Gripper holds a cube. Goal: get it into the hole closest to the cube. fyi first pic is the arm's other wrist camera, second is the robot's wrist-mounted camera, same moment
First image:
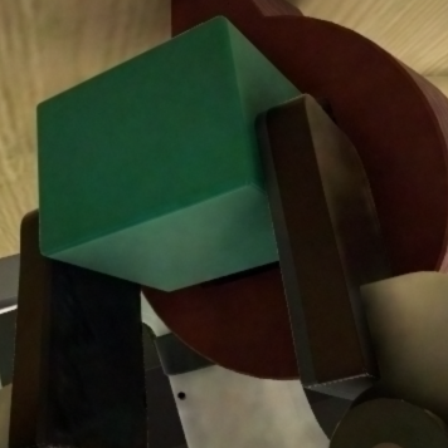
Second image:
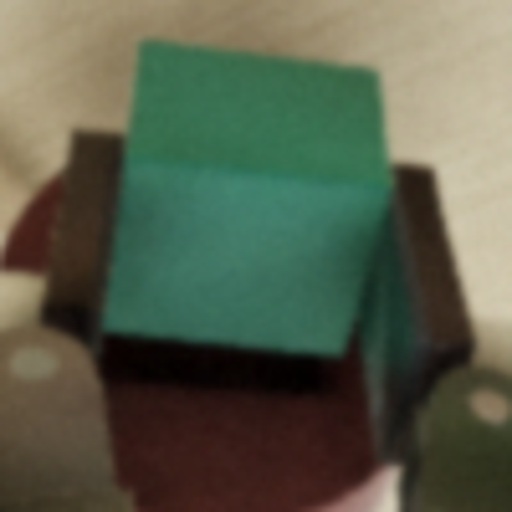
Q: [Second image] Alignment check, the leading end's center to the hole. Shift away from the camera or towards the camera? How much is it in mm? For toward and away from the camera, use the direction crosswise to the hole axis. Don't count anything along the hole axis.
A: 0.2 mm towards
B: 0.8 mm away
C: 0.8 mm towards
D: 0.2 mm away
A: B
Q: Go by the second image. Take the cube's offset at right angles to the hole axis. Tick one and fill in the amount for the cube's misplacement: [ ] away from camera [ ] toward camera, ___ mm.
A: Toward camera, 0.8 mm
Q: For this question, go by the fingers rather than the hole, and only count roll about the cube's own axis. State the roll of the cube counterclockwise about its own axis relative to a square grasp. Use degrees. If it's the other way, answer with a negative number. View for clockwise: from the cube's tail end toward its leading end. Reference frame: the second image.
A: -0.8
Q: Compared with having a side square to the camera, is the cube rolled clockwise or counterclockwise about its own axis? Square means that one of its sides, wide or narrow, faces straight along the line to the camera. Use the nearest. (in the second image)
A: counterclockwise
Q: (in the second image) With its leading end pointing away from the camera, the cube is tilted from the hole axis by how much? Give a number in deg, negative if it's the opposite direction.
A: -15.8
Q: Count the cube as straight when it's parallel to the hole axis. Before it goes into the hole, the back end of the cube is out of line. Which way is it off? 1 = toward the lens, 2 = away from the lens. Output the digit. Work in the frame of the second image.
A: 2
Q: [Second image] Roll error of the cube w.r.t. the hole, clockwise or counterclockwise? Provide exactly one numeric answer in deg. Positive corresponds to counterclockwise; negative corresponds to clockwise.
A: -0.4
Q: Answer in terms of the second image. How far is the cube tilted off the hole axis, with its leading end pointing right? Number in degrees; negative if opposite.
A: -0.9
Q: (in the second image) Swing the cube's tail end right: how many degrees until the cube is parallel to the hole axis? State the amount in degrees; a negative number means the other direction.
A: -0.9
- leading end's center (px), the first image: (240, 201)
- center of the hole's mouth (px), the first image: (261, 197)
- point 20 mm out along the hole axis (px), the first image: (206, 196)
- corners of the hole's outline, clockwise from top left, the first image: (166, 161), (327, 93), (374, 239), (201, 290)
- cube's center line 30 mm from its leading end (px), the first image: (135, 141)
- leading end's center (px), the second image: (224, 280)
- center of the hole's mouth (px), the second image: (220, 304)
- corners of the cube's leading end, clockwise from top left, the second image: (113, 207), (337, 233), (344, 360), (98, 334)
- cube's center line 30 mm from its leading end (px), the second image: (258, 120)
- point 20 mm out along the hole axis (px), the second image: (233, 235)
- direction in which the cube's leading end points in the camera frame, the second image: [-0.18, 0.79, 0.59]
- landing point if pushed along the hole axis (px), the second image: (219, 309)
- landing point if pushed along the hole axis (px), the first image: (261, 201)
